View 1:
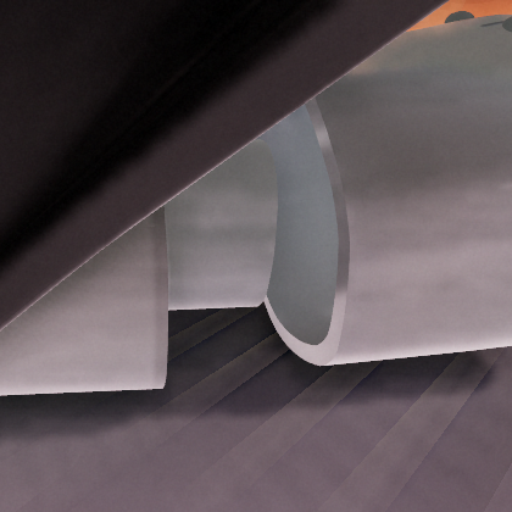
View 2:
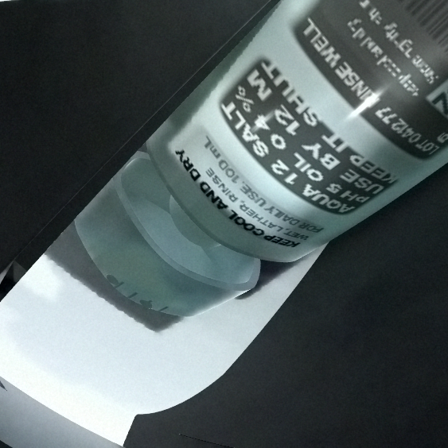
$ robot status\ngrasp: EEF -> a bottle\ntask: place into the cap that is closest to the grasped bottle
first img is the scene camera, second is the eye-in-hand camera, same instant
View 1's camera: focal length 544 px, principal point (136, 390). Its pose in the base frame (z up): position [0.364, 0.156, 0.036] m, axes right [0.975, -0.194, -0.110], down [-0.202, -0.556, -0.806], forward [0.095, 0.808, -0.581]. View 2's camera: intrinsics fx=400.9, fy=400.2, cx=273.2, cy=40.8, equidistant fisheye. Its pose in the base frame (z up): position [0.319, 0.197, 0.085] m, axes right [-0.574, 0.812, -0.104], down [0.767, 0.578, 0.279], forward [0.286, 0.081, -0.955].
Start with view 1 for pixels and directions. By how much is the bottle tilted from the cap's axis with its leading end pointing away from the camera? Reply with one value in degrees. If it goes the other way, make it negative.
4
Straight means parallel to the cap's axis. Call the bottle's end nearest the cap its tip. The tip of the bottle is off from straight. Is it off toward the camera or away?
away
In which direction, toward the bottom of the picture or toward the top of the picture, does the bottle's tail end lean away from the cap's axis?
up
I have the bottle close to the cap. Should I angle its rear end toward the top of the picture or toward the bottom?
Bottom
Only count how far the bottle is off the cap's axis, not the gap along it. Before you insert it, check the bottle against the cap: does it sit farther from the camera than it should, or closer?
Farther
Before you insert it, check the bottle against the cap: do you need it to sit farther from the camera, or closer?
Closer
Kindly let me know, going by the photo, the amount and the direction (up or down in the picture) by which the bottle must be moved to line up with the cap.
Up, 2 mm
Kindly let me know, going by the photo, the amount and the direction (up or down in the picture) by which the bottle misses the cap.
Down, 2 mm
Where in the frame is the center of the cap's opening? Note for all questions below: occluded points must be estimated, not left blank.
(277, 204)
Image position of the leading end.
(255, 226)
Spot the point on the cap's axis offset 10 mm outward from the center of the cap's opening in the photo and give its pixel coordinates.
(187, 215)
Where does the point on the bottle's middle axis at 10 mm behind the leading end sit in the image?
(168, 229)
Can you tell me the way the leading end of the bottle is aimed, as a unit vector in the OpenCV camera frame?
[1.00, -0.05, 0.05]
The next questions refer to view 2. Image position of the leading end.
(200, 214)
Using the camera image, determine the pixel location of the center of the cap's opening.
(190, 223)
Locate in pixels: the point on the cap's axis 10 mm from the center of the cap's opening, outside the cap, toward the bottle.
(216, 203)
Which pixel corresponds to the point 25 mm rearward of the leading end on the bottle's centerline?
(267, 162)
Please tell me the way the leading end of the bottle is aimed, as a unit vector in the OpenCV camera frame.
[-0.65, 0.66, 0.37]
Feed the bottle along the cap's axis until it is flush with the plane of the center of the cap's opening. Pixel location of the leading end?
(195, 218)
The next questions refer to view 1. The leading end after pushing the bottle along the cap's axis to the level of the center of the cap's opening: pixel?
(275, 224)
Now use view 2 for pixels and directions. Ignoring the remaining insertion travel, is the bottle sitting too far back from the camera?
Yes.
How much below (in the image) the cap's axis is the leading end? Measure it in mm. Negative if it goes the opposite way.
0
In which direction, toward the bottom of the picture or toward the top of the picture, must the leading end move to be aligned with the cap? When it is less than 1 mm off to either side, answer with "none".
none
